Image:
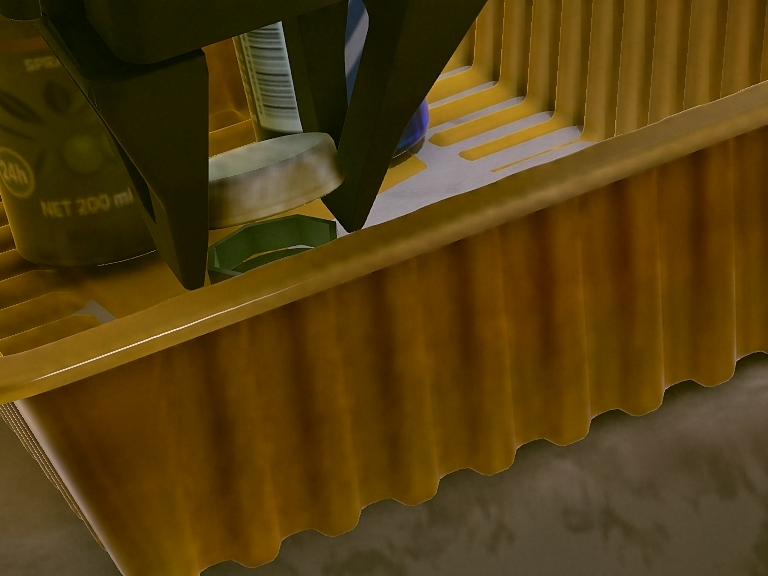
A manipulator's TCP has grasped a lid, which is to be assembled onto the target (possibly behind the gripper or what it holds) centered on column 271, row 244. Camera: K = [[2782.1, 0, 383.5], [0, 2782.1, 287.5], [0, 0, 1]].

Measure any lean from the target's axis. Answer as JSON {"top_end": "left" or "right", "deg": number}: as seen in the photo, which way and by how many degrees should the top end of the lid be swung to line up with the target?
{"top_end": "right", "deg": 3}

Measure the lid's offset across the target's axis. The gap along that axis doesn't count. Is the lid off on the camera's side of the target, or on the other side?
the camera's side

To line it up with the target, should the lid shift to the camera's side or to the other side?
the other side

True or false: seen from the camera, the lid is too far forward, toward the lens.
True

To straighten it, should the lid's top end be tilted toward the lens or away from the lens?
Toward the lens, 11 degrees.

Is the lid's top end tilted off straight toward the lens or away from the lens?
Away from the lens, 11 degrees.
